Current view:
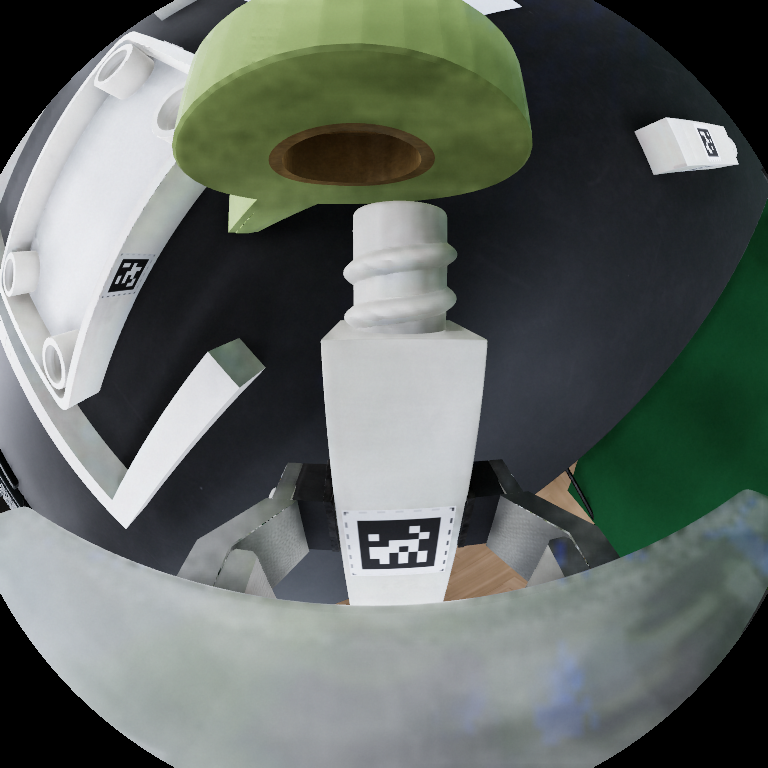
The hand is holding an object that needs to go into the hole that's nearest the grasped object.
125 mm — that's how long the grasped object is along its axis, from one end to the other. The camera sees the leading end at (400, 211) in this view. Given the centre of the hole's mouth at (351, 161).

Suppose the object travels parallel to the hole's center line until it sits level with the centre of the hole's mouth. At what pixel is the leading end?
(399, 167)

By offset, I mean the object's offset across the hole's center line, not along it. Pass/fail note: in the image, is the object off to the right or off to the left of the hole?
Off to the right

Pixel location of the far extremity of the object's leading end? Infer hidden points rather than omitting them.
(396, 221)

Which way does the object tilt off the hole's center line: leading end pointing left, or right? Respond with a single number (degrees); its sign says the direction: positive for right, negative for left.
0

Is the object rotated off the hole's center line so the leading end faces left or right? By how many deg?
0°

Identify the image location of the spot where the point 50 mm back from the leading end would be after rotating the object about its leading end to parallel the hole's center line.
(398, 426)

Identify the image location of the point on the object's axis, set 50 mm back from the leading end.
(398, 426)

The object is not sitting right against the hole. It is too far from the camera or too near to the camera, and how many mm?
Too far from the camera, by 3.0 mm.

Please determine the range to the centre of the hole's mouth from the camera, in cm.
6.9 cm
